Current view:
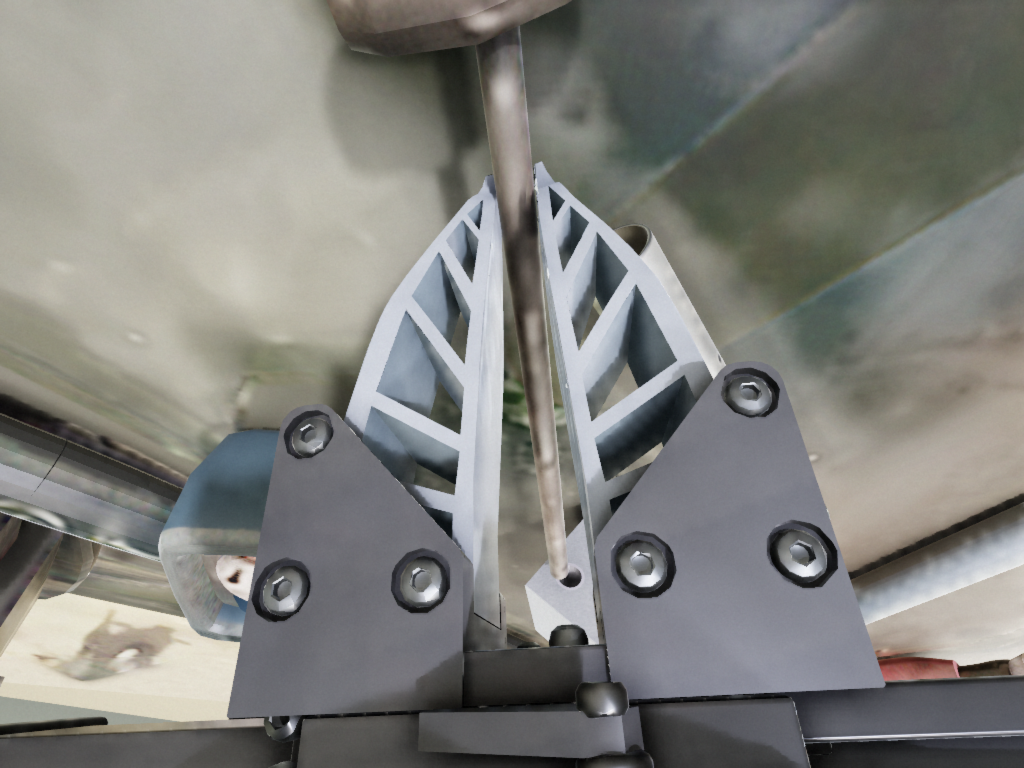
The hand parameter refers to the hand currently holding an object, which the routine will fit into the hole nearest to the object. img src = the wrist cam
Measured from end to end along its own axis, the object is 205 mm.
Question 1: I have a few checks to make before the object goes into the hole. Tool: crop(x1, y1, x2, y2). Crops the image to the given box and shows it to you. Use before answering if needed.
crop(530, 520, 630, 620)
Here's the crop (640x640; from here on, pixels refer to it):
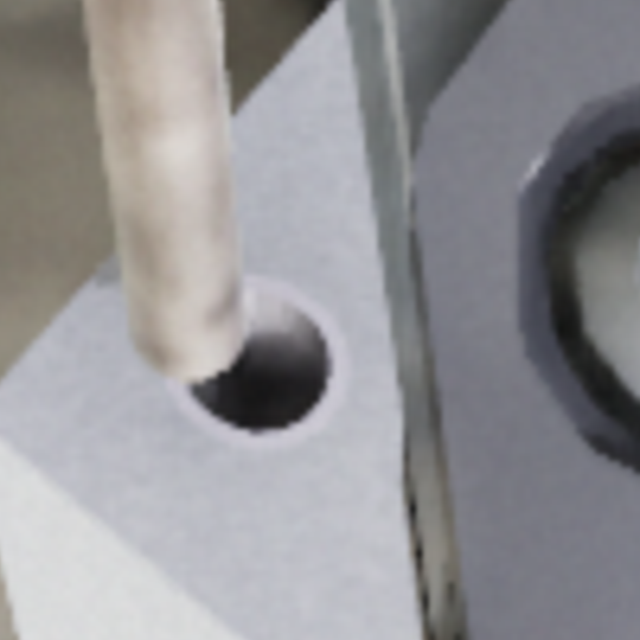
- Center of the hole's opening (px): (255, 360)
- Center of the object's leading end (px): (189, 330)
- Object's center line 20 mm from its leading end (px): (165, 164)
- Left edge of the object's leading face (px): (129, 336)
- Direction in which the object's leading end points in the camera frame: [0.13, 0.71, 0.69]
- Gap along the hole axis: 9 mm
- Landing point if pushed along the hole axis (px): (197, 393)
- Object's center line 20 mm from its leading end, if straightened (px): (167, 167)

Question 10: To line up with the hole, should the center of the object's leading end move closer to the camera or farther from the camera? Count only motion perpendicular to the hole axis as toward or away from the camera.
Farther

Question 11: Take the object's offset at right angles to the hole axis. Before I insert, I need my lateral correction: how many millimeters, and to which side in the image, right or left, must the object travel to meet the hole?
4 mm, right

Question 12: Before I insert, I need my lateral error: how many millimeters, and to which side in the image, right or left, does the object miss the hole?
4 mm, left

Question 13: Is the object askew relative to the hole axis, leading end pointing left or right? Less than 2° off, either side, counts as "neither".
neither
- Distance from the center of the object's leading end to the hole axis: 4 mm
